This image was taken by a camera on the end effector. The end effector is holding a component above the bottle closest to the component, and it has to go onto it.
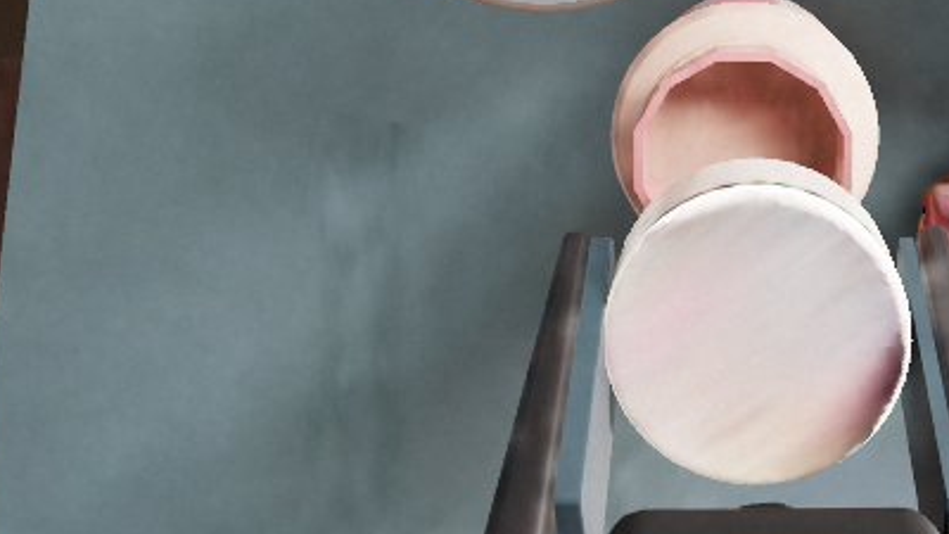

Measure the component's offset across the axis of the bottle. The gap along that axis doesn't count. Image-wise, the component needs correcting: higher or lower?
Higher
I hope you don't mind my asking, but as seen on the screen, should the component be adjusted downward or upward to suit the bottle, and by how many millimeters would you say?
Upward, 17.4 mm
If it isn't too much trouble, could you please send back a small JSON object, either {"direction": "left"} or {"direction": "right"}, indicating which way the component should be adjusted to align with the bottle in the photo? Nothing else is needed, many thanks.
{"direction": "left"}
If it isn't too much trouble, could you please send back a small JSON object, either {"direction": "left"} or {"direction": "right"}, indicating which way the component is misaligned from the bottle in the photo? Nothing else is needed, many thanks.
{"direction": "right"}
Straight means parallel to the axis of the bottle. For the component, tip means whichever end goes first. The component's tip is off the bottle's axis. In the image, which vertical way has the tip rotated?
Up
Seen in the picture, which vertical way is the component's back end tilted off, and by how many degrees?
Down, 4°
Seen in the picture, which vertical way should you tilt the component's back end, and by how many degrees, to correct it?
Up, 4°
